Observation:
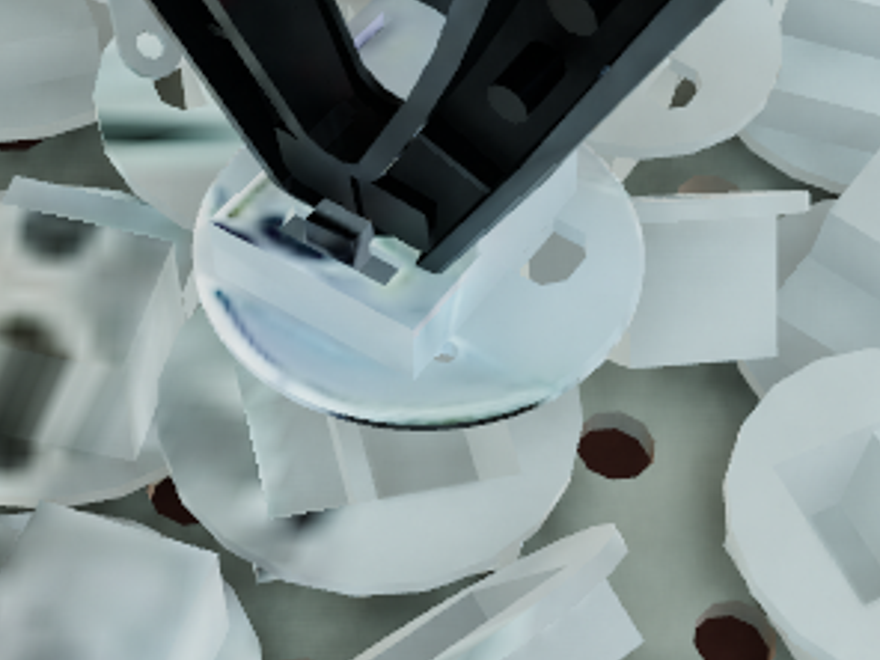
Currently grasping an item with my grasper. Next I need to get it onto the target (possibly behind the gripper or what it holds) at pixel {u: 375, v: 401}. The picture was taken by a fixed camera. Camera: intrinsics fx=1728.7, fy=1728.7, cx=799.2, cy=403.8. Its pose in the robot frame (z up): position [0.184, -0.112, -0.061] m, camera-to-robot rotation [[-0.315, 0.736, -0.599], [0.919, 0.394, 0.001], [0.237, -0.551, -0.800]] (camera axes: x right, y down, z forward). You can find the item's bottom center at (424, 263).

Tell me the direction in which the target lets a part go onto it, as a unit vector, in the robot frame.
[0.00, 0.00, -1.00]
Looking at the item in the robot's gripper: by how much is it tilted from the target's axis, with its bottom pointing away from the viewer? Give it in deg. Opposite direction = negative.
-1
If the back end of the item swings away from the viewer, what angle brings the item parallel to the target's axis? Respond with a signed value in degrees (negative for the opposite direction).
-1
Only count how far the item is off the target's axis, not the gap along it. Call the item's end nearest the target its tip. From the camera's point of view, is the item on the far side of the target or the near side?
The far side
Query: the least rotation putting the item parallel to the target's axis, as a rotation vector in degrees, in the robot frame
[-4, 0, 0]
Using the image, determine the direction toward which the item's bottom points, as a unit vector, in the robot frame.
[0.00, 0.07, -1.00]
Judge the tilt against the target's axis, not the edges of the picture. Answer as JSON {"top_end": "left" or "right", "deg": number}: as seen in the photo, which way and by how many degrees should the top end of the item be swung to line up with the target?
{"top_end": "right", "deg": 4}
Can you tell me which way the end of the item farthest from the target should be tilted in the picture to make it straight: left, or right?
Right
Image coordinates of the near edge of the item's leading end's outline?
(410, 442)
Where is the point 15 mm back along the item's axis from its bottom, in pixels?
(424, 127)
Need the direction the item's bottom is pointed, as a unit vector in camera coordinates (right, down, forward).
[-0.17, 0.58, 0.80]
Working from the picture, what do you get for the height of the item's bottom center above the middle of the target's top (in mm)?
12.1
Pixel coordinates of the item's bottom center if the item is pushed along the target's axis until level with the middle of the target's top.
(415, 353)
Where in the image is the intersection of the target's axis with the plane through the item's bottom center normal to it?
(382, 312)
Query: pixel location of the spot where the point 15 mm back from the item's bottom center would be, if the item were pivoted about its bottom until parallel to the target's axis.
(438, 132)
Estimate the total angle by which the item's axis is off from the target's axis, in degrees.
4
